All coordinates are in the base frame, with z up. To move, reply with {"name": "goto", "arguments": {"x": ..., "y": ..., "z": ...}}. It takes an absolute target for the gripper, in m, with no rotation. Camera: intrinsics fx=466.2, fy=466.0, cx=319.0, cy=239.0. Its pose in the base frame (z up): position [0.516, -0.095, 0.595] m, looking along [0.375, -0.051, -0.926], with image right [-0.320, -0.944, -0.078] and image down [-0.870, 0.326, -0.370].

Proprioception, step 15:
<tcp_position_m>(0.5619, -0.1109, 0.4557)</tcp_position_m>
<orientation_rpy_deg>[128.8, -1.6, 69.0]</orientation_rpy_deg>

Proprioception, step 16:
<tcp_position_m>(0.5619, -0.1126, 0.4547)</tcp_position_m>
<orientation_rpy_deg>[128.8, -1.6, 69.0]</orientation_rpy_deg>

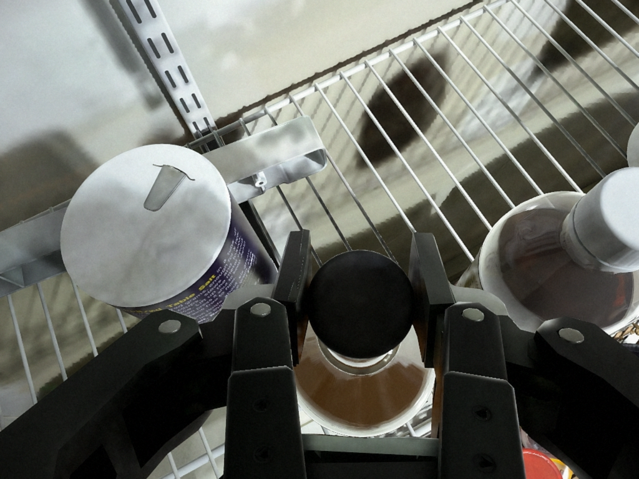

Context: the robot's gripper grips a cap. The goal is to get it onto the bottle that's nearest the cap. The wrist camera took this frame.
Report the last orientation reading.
[128.8, -1.6, 69.0]
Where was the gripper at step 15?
(0.5619, -0.1109, 0.4557)
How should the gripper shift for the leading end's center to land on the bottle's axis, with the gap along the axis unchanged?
{"name": "goto", "arguments": {"x": 0.5600, "y": -0.1117, "z": 0.4547}}
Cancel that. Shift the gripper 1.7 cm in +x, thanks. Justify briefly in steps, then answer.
Now at (0.5619, -0.1126, 0.4547)
Move by (0.0170, 0.0000, 0.0000)
x: 0.5619 + 0.0170 = 0.5789
y: -0.1126 + 0.0000 = -0.1126
z: 0.4547 + 0.0000 = 0.4547
Final answer: {"name": "goto", "arguments": {"x": 0.5789, "y": -0.1126, "z": 0.4547}}
